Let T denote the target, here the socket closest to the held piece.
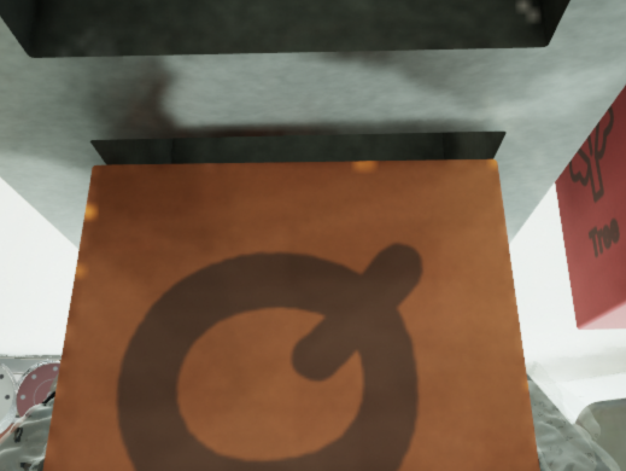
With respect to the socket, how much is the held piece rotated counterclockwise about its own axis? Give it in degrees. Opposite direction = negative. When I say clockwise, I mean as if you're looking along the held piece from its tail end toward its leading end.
1
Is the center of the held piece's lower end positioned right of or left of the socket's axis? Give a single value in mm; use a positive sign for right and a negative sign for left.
-0.3
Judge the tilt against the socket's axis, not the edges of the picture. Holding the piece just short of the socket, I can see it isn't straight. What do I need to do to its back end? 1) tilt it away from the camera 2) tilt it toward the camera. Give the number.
1
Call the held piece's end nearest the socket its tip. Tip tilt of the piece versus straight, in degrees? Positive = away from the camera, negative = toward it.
+8°
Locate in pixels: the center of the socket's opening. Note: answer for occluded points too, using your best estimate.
x=305, y=201
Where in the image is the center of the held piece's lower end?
x=303, y=240
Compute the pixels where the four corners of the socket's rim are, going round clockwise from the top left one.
x=88, y=140, x=507, y=130, x=452, y=242, x=166, y=249
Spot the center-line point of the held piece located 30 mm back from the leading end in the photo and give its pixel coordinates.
x=302, y=454
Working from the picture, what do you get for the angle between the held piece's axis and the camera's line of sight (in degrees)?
66°
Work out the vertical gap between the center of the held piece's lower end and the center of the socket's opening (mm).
6.2 mm
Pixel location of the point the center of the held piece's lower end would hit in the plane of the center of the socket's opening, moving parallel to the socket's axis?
x=303, y=200
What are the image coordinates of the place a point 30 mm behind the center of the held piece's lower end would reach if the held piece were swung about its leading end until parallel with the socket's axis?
x=305, y=457
